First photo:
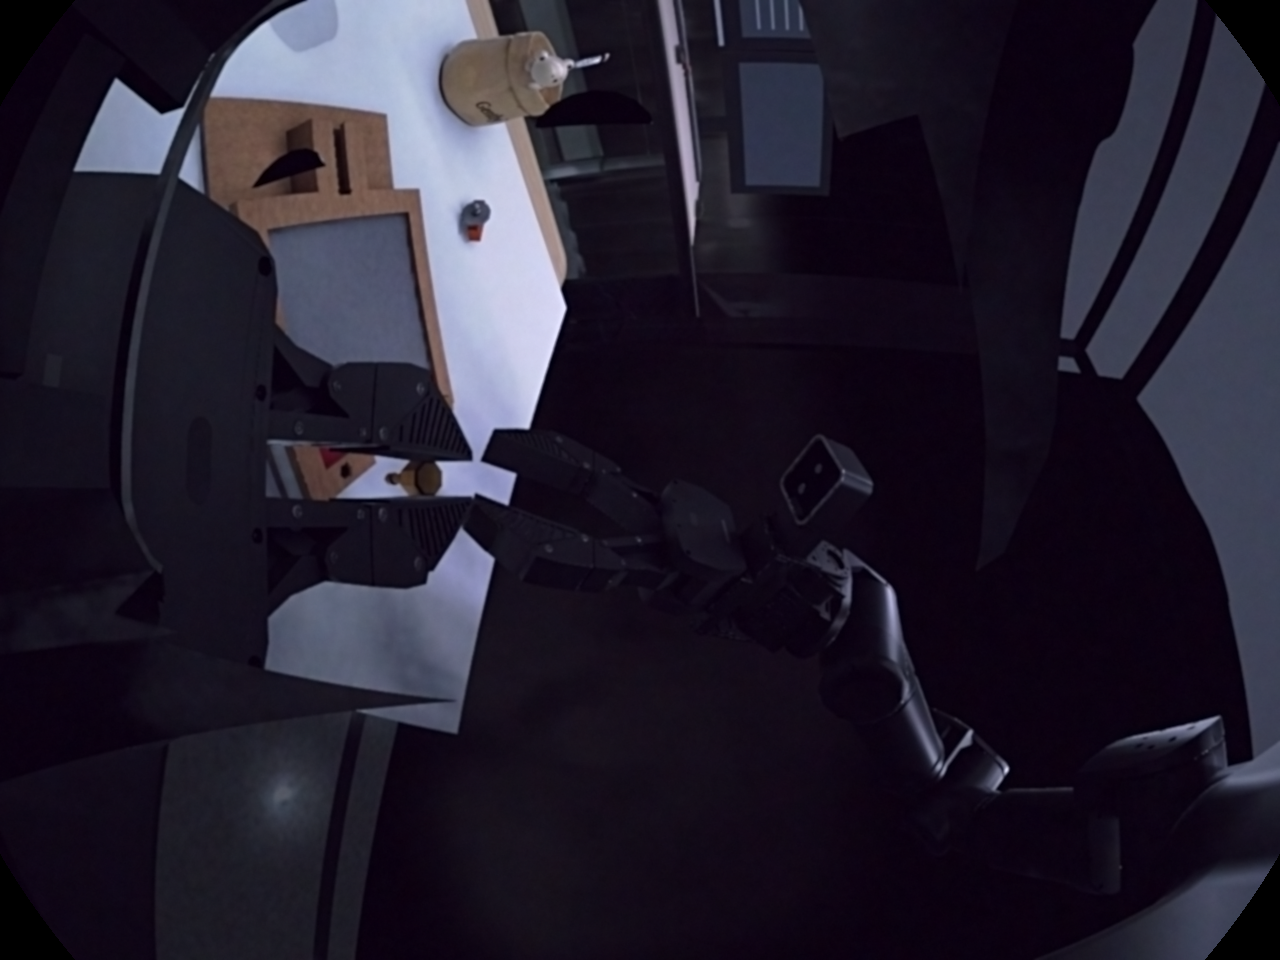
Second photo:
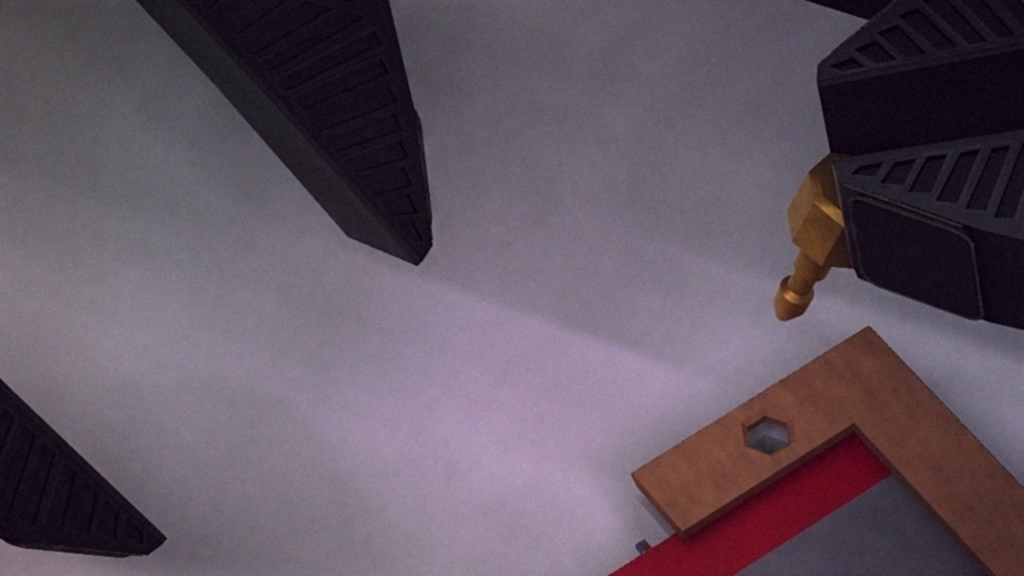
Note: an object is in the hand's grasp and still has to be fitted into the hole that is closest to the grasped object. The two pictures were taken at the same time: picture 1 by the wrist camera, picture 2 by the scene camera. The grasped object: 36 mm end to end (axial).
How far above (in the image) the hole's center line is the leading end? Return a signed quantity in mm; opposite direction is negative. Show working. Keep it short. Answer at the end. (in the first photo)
Leading end at (386,478), hole at (346,471)
Gap along the axis ≈ 30.0 mm
Pushed straight in, it lands at (342,477)
Its miss has a component of 5.8 px down in the image
Scale that way ≈ 1.98 px/mm
Offset = 5.8 / 1.98 = 2.9 mm
Answer: -2.9
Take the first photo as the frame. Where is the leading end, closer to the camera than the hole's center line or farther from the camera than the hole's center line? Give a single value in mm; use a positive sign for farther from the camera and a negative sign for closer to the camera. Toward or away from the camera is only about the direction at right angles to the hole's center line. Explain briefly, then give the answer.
The first photo: leading end at (386,478), hole at (346,471)
The second photo: leading end at (781,316), hole at (768,431)
Let g be the gap along the axis, d the offset away from the first photo's camera, and s the offset downward in the first photo
s ≈ 2.9 mm
In the first photo it looks 19.6 mm out along the axis: 0.72 g + 0.69 d - 0.01 s = 19.6
In the second photo it looks 2.4 mm across the axis (right is positive): -0.99 d - 0.13 s = 2.4
Solving: g = 30.0 mm, d = -2.8 mm
Answer: -2.8
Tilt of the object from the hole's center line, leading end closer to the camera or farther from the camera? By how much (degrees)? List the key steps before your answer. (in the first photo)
Leading end at (386,478)
30 mm back along its center line: (421,478)
If it were straight, that would be at (437,480)
The difference has a component of 12.5 px closer to the camera
At about 1.26 px/mm, that's 12.5 / 1.26 = 9.9 mm
Its back end leans asin(9.9 / 30) = 19° that way, so its leading end points farther from the camera
Answer: Farther, 19°
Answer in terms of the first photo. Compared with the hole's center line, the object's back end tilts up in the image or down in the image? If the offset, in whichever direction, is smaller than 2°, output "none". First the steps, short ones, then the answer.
Leading end at (386,478)
30 mm back along its center line: (421,478)
If it were straight, that would be at (437,480)
The difference has a component of 1.6 px up in the image
At about 2.29 px/mm, that's 1.6 / 2.29 = 0.7 mm
Its back end leans asin(0.7 / 30) = 1° that way, so its leading end points down in the image
Answer: none
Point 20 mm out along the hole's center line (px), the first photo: (374,472)
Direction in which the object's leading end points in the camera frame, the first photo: [-0.86, 0.00, 0.50]
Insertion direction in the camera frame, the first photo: [-0.98, -0.02, 0.19]
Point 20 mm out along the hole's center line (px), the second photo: (767,365)
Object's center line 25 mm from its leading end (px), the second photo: (833,229)
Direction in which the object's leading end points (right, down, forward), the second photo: [-0.27, 0.57, 0.77]
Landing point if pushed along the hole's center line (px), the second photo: (781,415)
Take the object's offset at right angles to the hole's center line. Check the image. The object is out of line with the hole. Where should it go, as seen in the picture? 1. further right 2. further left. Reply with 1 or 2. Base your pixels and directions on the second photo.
2
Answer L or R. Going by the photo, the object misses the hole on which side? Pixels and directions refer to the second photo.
R
